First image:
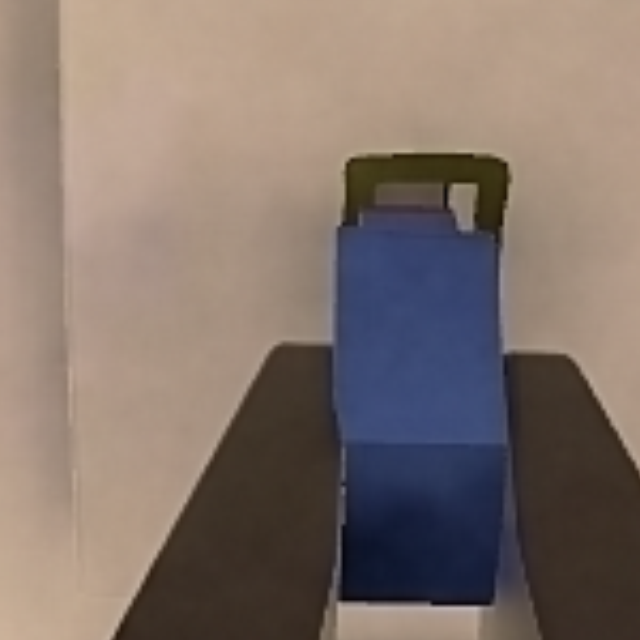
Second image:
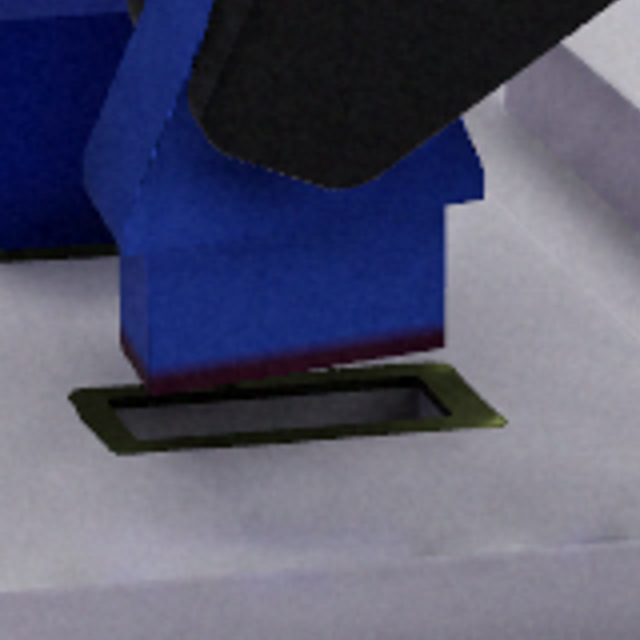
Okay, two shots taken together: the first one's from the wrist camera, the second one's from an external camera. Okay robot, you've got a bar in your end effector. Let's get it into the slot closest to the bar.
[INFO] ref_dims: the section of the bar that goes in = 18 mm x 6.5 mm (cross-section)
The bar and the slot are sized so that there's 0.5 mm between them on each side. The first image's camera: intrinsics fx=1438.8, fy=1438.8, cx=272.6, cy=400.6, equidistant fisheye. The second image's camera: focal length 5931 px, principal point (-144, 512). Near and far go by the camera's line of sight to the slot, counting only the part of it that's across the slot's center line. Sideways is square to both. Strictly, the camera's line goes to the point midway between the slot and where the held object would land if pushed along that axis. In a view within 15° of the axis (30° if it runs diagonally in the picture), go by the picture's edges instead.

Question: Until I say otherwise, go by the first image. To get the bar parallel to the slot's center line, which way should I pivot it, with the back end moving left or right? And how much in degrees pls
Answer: Right, 6°

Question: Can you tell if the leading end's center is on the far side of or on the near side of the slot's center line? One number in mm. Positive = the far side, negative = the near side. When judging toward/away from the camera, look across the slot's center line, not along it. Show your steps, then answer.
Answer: The first image: leading end at (404, 331), slot at (417, 309)
The second image: leading end at (281, 347), slot at (279, 407)
Let g be the gap along the axis, d the offset away from the first image's camera, and s the offset to the right in the first image
s ≈ -1.4 mm
In the first image it looks 1.0 mm out along the axis: 0.47 g + 0.88 d + 0.01 s = 1.0
In the second image it looks 3.5 mm out along the axis: 0.94 g + 0.22 d + 0.26 s = 3.5
Solving: g = 4.4 mm, d = -1.2 mm
=> -1.2

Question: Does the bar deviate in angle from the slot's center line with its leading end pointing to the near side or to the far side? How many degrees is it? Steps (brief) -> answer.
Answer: Leading end at (404, 331)
20 mm back along its center line: (415, 467)
If it were straight, that would be at (466, 489)
The difference has a component of 36.7 px to the near side
At about 14.74 px/mm, that's 36.7 / 14.74 = 2.5 mm
Its back end leans asin(2.5 / 20) = 7° that way, so its leading end points to the far side
=> Far side, 7°
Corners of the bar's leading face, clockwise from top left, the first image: (359, 204), (455, 205), (446, 449), (356, 448)
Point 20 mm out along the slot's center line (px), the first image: (479, 455)
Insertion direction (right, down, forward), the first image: [-0.10, -0.49, 0.87]
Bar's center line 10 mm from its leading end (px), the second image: (281, 194)
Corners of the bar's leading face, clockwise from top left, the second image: (118, 346), (410, 299), (446, 348), (150, 396)
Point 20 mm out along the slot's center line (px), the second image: (286, 80)
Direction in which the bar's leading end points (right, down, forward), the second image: [0.04, 0.86, 0.50]
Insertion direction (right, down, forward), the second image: [0.00, 0.94, 0.35]
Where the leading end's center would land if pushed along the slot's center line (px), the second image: (280, 417)
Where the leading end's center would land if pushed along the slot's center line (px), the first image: (394, 304)
